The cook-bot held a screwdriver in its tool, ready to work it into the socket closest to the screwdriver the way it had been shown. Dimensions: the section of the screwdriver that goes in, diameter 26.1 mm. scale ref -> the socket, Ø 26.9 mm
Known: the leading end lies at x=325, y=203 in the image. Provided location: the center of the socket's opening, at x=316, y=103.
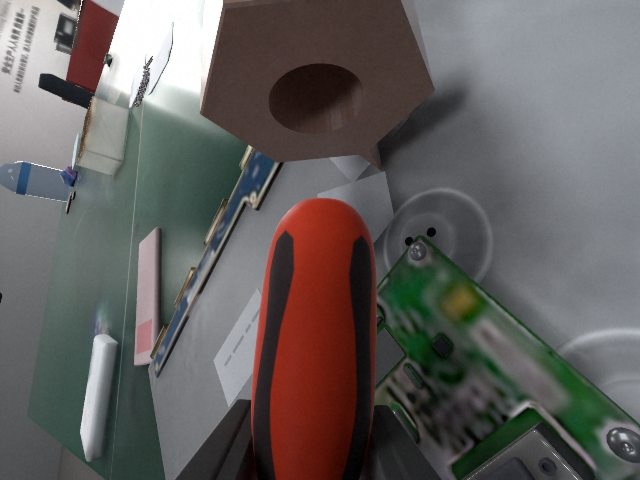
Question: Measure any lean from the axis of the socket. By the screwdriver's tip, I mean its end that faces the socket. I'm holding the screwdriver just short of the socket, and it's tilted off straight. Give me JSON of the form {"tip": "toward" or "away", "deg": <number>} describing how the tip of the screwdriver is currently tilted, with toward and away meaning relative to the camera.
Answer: {"tip": "toward", "deg": 4.8}
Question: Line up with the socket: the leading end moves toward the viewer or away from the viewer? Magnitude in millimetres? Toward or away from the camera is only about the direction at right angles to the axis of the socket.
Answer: 2.5 mm away
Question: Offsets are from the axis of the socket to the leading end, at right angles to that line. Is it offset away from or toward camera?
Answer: Toward
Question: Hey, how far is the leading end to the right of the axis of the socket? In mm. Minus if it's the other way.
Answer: -0.4
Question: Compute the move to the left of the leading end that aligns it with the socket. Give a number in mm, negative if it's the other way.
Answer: -0.4
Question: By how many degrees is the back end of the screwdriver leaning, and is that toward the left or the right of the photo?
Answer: 8.7°, toward the left.
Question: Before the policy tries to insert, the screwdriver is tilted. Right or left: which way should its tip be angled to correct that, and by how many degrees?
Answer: Left, 8.7 degrees
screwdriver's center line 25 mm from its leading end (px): x=318, y=308
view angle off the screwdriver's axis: 71.3 degrees
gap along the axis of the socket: 31.6 mm
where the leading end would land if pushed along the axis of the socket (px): x=314, y=97
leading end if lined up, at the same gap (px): x=327, y=207
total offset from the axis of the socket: 2.6 mm
